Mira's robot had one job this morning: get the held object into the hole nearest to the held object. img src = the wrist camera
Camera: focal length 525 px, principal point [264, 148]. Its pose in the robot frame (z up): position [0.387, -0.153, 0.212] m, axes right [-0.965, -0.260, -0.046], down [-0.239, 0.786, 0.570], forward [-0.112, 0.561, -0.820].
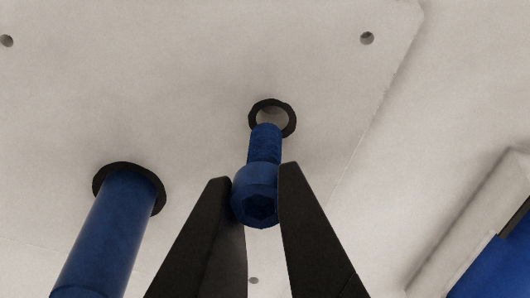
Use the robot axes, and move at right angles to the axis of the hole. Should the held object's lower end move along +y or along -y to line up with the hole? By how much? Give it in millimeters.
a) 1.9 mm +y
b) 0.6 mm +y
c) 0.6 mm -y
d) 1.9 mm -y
d
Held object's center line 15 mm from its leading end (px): [262, 169]
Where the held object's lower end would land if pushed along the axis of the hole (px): [267, 125]
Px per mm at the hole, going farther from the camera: 3.2
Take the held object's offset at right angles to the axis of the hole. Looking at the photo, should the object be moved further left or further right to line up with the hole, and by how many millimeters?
Further right, 1.3 mm
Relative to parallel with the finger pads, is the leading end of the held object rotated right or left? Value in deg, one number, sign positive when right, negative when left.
1
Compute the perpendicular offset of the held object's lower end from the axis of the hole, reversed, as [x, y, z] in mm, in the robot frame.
[-0.9, -1.9, 0.0]
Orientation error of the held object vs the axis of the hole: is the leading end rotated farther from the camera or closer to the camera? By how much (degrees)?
0°
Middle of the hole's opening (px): [272, 120]
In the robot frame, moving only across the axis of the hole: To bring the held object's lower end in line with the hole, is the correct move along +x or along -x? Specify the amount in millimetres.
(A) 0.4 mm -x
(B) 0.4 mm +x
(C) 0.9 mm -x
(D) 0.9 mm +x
C
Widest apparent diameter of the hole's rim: 33 px
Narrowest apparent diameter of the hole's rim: 28 px
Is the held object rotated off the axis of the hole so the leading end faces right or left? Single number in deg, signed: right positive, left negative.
1
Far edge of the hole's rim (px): [271, 134]
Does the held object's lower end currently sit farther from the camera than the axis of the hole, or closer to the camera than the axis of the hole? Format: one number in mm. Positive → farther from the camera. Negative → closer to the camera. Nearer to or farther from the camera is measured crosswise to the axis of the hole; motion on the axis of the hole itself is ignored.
1.7
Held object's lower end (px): [266, 135]
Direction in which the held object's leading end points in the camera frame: [0.06, -0.56, 0.82]
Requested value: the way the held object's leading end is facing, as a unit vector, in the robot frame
[-0.02, 0.01, -1.00]
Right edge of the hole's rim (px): [289, 121]
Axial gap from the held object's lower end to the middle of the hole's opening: 4.7 mm
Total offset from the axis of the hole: 2.1 mm
